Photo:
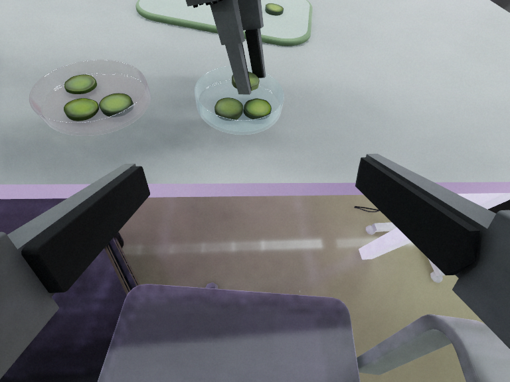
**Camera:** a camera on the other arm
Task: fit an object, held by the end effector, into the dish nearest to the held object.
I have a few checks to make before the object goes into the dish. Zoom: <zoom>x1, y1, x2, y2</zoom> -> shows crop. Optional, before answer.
<zoom>150, 0, 340, 190</zoom>
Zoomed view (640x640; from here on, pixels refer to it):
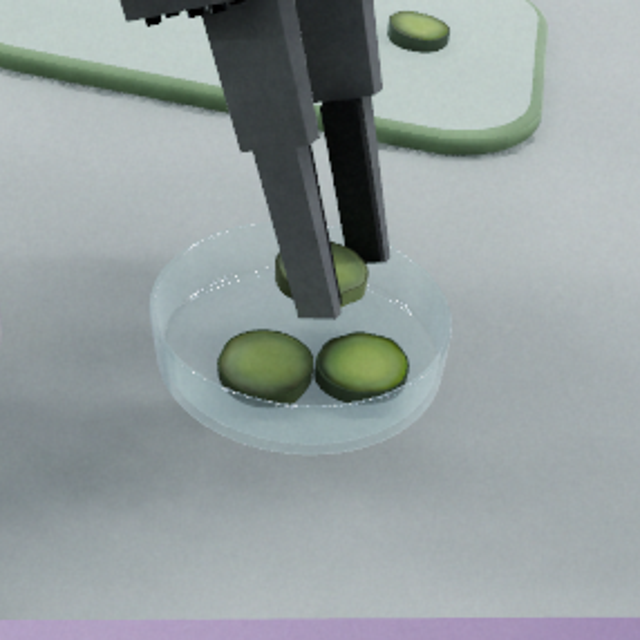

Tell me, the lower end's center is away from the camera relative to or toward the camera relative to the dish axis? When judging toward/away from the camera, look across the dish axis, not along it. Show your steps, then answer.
Lower end at [322, 281], dish at [303, 304]
Gap along the axis ≈ 2.3 mm
Pushed straight in, it lands at [322, 287]
Its miss has a component of 18.8 px away from the camera
Scale that way ≈ 1.84 px/mm
Offset = 18.8 / 1.84 = 10.2 mm
So: away

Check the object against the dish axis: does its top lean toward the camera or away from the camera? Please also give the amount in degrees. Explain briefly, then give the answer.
Lower end at [322, 281]
10 mm back along its center line: [325, 250]
If it were straight, that would be at [324, 251]
The difference has a component of 0.9 px away from the camera
At about 1.8 px/mm, that's 0.9 / 1.8 = 0.5 mm
Its top leans asin(0.5 / 10) = 3° that way, so its lower end points toward the camera
So: away, 3°

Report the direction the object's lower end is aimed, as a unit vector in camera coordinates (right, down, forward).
[-0.14, 0.55, 0.82]
